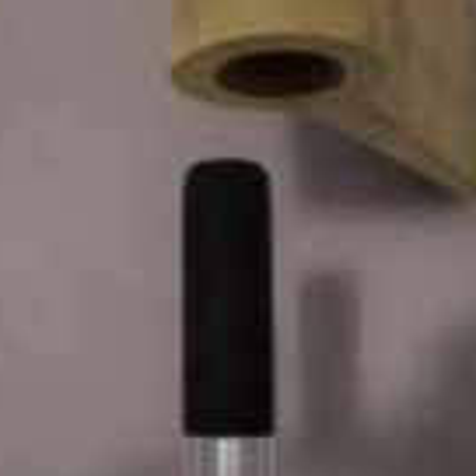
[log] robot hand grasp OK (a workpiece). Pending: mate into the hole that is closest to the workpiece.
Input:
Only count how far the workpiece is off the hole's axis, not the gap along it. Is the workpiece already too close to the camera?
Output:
No
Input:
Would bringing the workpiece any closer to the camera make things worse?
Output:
No
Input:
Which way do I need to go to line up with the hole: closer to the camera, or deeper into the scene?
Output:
Closer to the camera.
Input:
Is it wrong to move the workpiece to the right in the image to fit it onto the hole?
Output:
No
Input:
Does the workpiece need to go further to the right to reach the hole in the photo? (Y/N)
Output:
Y
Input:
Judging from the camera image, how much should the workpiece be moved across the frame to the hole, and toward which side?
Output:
6.0 mm toward the right
